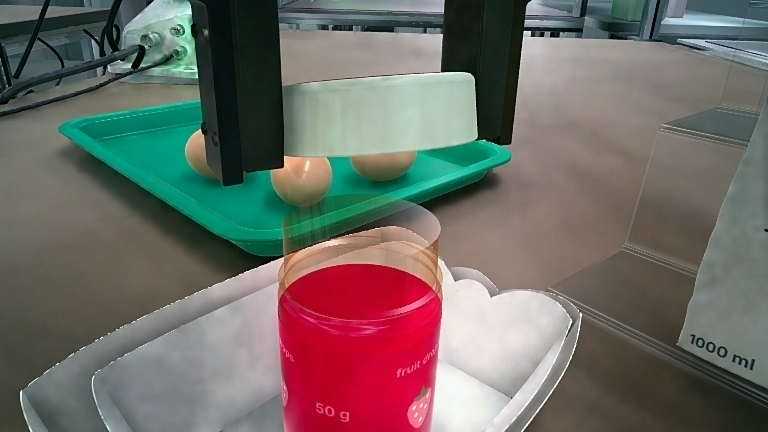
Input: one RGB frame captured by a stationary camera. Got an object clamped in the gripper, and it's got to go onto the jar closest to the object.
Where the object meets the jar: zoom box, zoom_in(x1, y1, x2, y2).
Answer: zoom_in(180, 0, 510, 330)
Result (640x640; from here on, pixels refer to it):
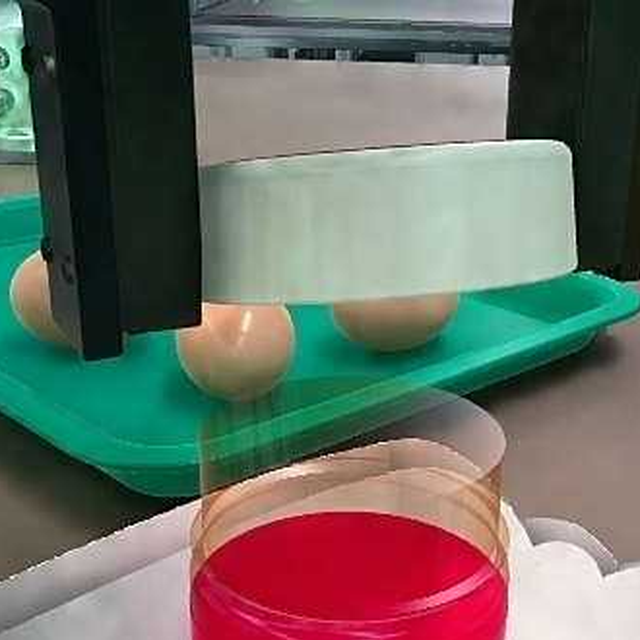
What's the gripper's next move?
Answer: Swing the object's back end 5.5 deg to the right and 12.1 deg nearer to the camera, pivoting on its leading end. Move the object 4 mm to the left and 1 mm further from the camera. Then guide it straight on.
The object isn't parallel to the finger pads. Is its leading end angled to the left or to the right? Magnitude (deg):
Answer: left, 0.5 deg
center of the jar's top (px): (352,431)
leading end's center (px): (384,281)
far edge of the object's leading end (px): (385,266)
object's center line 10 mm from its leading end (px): (378,210)
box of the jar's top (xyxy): [197, 374, 505, 506]
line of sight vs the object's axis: 85.1 deg
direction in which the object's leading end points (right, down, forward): [0.07, 0.97, 0.21]
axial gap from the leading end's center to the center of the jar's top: 25 mm
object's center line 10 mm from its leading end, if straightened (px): (385,212)
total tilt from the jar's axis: 13.2 deg
